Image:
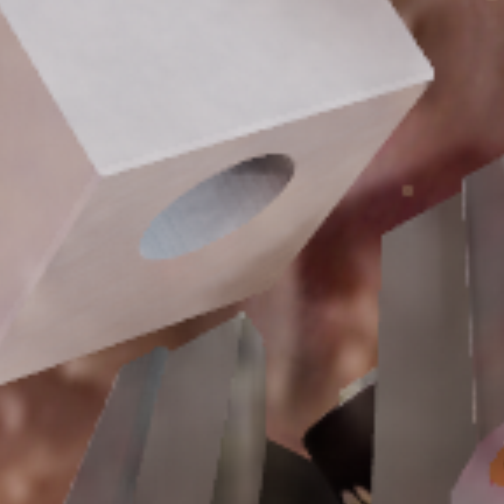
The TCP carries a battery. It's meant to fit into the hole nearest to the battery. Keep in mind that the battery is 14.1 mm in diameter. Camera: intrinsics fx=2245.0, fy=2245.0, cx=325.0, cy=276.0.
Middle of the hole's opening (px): (217, 207)
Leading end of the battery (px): (362, 379)
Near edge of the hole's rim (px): (201, 181)
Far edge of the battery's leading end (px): (366, 386)
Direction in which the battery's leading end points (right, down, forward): [-0.53, -0.83, 0.15]
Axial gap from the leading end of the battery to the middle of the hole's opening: 18.0 mm
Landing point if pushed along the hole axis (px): (253, 202)
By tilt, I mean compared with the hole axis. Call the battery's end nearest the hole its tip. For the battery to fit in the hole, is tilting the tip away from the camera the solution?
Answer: Yes
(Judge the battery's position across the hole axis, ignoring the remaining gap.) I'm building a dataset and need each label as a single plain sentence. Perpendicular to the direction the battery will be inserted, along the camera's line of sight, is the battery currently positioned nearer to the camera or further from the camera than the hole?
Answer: It is positioned further from the camera.
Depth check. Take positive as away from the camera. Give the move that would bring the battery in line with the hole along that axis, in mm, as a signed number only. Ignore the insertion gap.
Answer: -3.7
